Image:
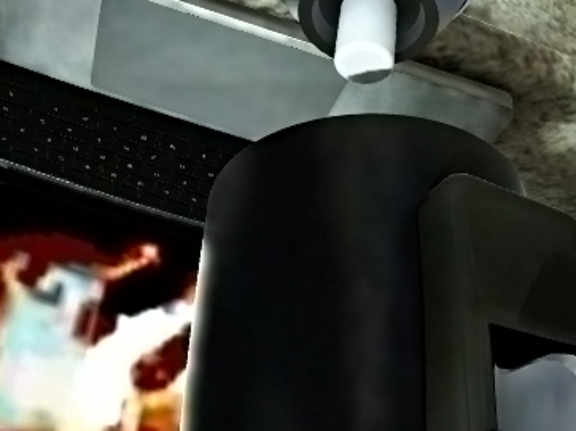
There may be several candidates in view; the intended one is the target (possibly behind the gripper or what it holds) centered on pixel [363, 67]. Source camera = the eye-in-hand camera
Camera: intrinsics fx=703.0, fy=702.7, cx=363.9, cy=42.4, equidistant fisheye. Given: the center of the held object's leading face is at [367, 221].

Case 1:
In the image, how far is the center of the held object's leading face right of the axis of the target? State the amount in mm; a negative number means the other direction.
+3.0
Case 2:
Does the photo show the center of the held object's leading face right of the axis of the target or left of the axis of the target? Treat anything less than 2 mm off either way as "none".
Right
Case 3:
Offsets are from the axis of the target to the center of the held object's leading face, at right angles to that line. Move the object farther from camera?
Yes
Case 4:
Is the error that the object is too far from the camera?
No
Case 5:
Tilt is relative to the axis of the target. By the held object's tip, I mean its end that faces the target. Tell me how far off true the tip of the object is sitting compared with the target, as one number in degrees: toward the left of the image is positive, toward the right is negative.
5°
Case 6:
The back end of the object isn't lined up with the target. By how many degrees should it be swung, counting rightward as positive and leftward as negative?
-5°
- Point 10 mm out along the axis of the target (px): [359, 106]
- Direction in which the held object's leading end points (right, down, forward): [-0.03, -0.65, 0.76]
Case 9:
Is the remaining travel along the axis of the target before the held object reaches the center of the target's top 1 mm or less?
No
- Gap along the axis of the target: 36.5 mm
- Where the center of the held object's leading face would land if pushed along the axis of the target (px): [379, 57]
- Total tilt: 7°
